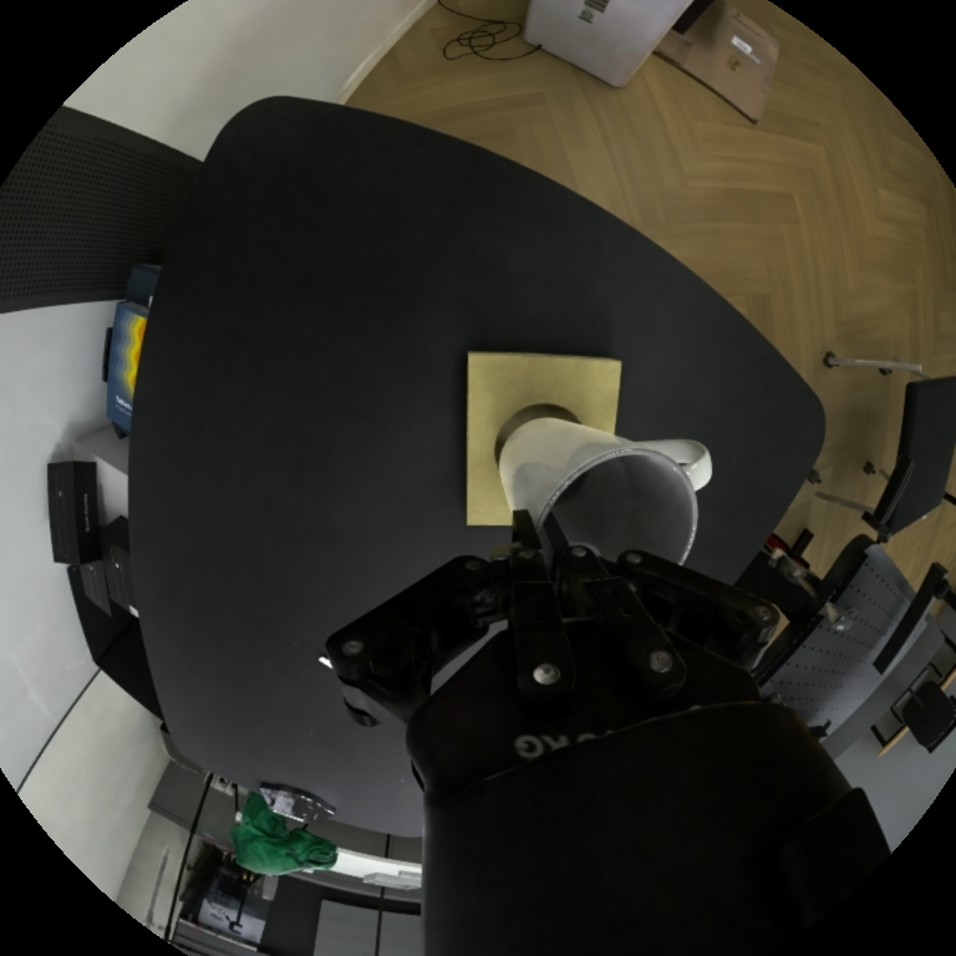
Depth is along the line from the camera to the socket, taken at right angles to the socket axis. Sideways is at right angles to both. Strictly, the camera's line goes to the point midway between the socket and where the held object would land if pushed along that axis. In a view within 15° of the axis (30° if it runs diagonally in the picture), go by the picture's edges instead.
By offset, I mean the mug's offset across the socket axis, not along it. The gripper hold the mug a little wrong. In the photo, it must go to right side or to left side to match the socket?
Right side
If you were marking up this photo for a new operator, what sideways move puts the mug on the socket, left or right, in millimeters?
Right, 2.9 mm
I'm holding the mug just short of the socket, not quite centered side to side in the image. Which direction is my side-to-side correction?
Rightward.
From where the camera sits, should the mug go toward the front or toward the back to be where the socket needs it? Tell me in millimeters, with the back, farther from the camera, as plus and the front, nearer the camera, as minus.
-5.5 mm
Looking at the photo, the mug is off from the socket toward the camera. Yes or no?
No
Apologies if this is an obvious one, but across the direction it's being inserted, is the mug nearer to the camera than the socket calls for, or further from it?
further
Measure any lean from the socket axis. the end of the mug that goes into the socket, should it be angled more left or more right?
right
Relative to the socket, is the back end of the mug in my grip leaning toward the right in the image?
Yes
